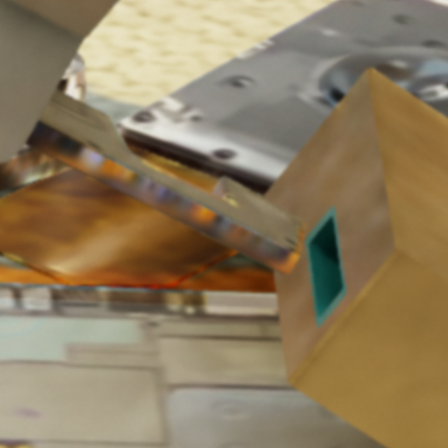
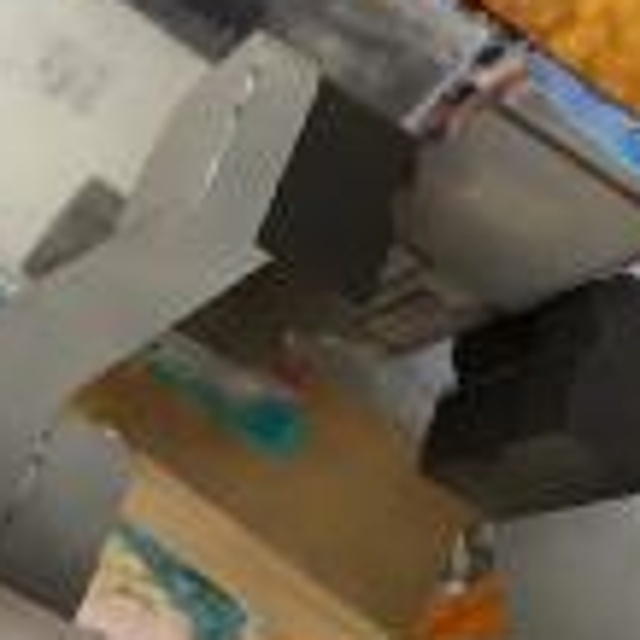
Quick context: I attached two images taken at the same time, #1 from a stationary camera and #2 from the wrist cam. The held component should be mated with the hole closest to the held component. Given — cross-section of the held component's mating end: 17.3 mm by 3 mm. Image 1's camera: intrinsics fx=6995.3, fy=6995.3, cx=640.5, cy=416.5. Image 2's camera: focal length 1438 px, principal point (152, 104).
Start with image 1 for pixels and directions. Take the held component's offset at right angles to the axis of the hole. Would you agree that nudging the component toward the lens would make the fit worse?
Yes
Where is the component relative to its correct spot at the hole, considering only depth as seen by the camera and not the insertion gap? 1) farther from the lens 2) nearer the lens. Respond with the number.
2
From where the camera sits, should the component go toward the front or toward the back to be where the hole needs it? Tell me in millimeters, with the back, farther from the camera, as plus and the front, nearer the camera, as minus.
+5 mm
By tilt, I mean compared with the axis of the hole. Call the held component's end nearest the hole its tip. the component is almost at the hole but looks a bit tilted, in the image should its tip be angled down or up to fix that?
its tip should be angled down.
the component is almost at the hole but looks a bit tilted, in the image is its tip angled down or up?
its tip is angled up.
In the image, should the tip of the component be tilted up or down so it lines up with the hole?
down
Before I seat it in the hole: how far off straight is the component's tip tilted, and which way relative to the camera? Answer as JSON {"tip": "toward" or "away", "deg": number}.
{"tip": "toward", "deg": 7}
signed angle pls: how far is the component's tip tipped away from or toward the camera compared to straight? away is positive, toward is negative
-7°
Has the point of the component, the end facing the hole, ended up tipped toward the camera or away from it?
Toward the camera
